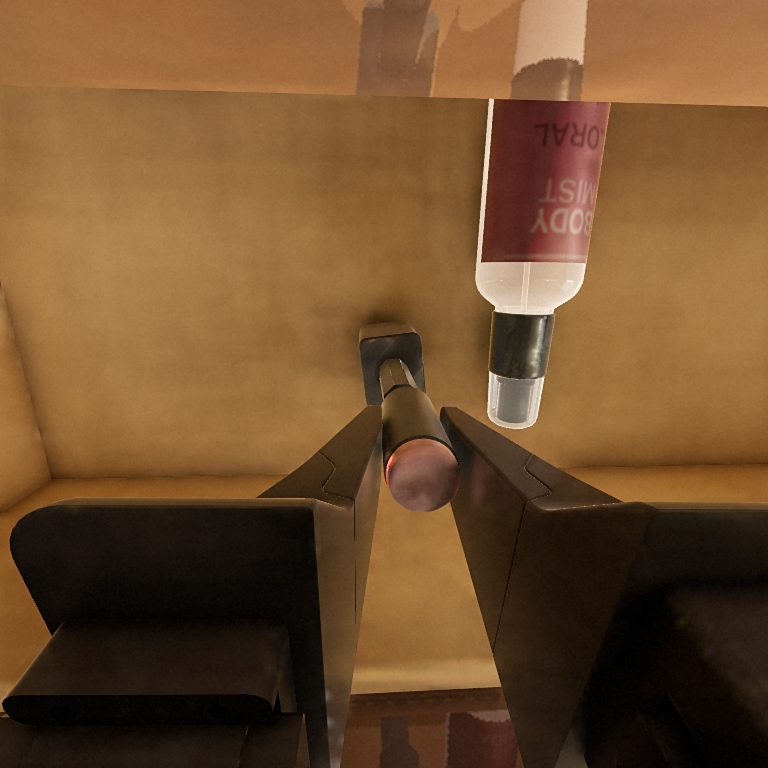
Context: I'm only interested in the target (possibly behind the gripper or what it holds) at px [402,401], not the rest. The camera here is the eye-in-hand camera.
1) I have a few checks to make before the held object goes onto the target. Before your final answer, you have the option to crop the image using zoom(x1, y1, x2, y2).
zoom(350, 350, 490, 490)
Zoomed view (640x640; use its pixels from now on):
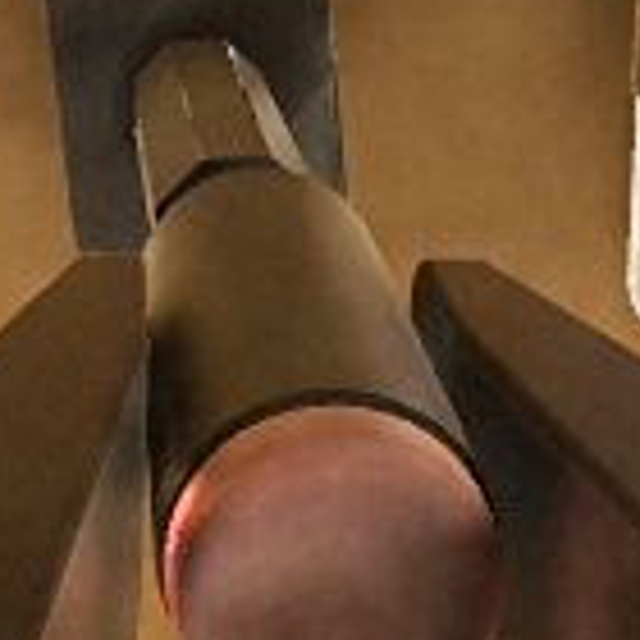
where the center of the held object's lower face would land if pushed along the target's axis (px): (252, 263)
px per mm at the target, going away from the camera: 13.0
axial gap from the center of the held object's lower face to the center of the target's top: 5 mm
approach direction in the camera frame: [-0.05, -0.27, 0.96]
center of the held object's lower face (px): (259, 286)
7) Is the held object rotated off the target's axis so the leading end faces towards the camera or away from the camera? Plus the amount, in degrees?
away, 3°
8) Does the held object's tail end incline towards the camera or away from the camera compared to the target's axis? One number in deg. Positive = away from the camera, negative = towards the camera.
-3
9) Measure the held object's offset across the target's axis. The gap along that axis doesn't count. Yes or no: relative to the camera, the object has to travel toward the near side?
Yes
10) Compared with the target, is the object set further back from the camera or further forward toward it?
Further back
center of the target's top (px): (238, 236)
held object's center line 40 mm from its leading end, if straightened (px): (347, 569)
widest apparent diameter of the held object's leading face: 243 px
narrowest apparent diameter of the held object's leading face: 231 px
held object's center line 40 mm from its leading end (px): (321, 530)
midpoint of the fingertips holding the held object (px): (252, 335)
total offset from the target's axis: 2 mm
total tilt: 4°
